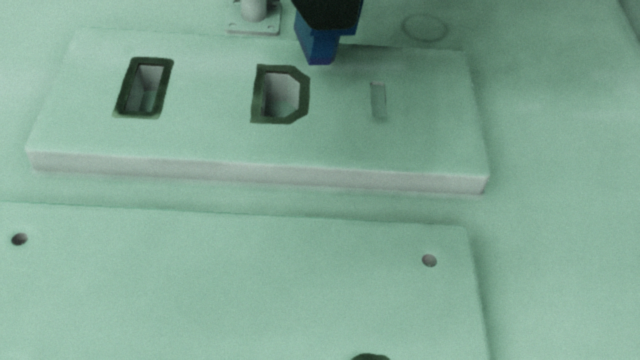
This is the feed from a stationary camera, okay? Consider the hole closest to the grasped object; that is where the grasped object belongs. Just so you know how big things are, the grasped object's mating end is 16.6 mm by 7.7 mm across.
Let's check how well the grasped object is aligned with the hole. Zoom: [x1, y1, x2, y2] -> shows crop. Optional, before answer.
[240, 10, 390, 160]
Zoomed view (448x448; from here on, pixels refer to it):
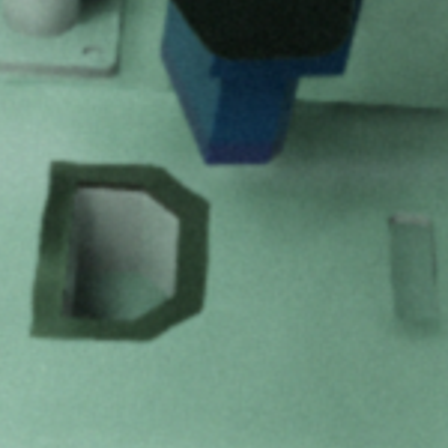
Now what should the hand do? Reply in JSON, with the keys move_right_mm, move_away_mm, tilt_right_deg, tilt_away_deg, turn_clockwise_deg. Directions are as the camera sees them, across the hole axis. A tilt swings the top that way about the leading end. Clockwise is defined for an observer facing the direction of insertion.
{"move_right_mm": -8.4, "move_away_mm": -6.2, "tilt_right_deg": -6, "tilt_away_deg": -4, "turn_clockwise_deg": 18}
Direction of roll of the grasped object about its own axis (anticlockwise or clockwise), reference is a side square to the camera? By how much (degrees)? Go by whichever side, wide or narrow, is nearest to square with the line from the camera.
22° anticlockwise
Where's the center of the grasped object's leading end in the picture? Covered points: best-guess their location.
[223, 107]
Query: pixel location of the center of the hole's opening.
[123, 250]
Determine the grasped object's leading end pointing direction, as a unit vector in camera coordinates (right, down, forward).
[-0.17, 0.68, 0.72]
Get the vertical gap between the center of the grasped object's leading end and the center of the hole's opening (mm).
12.2
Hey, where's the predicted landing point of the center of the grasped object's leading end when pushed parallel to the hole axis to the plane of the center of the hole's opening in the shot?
[215, 210]
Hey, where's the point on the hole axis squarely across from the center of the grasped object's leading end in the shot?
[125, 146]
